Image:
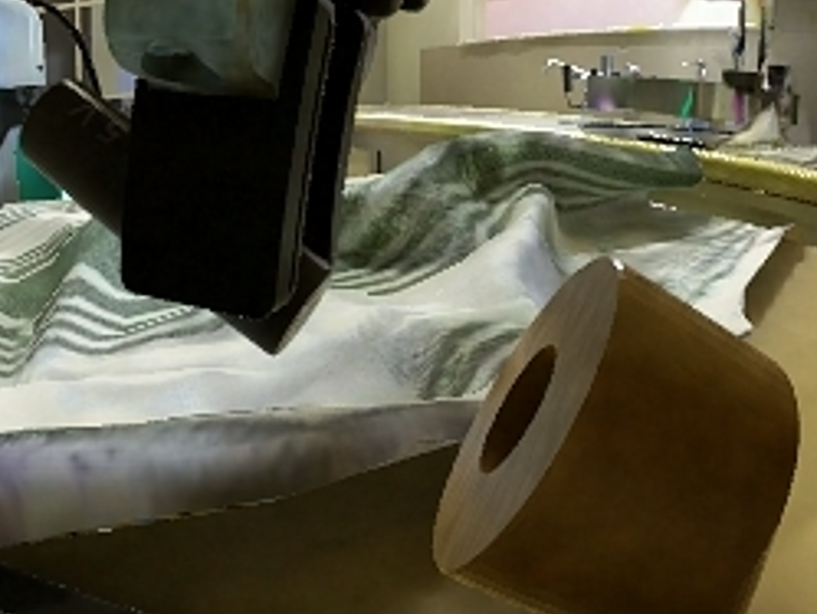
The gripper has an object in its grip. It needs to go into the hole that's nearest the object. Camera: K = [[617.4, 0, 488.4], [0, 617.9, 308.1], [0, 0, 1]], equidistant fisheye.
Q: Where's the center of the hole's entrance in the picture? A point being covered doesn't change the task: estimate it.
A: (516, 408)

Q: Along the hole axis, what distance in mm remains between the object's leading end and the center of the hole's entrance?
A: 28.3 mm

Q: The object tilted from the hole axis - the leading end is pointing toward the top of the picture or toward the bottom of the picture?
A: Down

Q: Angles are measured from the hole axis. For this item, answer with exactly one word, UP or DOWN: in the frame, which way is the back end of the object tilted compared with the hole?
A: UP

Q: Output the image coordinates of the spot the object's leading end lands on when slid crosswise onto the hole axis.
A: (313, 295)

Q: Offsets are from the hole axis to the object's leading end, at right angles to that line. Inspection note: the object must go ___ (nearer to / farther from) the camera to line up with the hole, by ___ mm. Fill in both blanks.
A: Nearer to, 6.4 mm

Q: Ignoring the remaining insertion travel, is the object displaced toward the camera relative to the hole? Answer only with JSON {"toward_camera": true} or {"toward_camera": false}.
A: {"toward_camera": false}

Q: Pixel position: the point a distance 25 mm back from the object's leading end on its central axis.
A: (165, 209)

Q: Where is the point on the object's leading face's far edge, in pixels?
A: (313, 318)

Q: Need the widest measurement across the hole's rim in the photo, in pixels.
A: 147

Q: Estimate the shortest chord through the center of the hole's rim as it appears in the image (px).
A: 35

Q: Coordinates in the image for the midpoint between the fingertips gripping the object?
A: (230, 282)

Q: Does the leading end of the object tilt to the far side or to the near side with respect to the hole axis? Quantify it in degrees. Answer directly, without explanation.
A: 1° to the far side

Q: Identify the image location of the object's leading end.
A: (308, 316)

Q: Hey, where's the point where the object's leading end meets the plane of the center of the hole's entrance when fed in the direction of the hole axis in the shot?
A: (496, 421)

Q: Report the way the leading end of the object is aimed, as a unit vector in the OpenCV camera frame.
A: [0.81, 0.58, 0.13]

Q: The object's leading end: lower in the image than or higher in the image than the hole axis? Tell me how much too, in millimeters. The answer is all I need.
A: 2.6 mm lower
